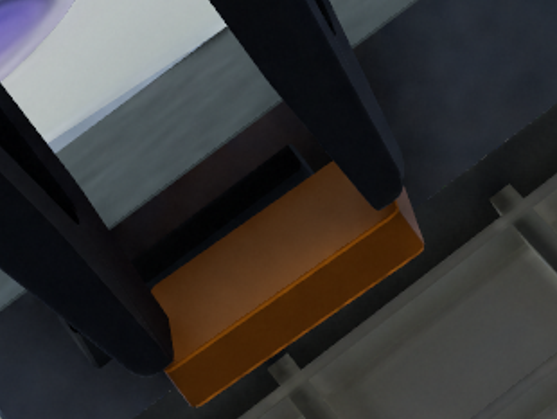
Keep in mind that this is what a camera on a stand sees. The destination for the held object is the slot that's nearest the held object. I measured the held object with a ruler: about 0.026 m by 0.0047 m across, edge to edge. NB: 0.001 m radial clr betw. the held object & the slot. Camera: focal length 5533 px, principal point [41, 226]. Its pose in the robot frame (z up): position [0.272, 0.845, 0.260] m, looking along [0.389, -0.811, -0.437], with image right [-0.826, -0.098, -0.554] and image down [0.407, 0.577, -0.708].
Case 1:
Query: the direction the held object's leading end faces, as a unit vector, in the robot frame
[0.29, -0.94, -0.20]
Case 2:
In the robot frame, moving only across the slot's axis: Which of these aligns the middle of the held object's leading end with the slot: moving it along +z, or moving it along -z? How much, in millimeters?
1.4 mm +z
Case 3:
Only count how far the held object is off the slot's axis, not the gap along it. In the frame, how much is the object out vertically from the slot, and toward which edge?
3.4 mm, toward the top edge
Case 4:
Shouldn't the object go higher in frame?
No
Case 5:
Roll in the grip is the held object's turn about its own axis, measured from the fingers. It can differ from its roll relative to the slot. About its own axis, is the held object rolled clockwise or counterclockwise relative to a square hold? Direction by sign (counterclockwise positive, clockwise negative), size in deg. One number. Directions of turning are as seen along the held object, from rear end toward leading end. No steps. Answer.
-1
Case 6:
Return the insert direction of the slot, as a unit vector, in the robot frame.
[0.40, -0.89, -0.22]
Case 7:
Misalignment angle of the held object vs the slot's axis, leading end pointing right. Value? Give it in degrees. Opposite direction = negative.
5
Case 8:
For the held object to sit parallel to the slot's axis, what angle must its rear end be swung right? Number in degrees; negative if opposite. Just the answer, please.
5
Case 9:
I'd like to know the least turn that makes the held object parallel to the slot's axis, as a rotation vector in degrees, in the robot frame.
[2, -1, 7]
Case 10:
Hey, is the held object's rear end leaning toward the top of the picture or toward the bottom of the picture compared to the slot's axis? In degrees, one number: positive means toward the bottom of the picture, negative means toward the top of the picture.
5
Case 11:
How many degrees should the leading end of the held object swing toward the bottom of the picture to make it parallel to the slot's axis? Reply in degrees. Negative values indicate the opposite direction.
5
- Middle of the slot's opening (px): [194, 256]
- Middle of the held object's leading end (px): [273, 230]
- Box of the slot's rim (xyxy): [56, 141, 331, 370]
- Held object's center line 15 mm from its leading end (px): [285, 276]
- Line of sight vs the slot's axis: 15°
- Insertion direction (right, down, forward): [-0.12, -0.20, 0.97]
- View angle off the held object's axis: 17°
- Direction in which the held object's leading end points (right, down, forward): [-0.03, -0.28, 0.96]
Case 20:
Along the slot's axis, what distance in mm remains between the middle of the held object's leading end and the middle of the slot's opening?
Hard to tell when looking along the axis: roughly 0 to 39 mm. A side view would help.
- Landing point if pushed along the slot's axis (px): [265, 220]
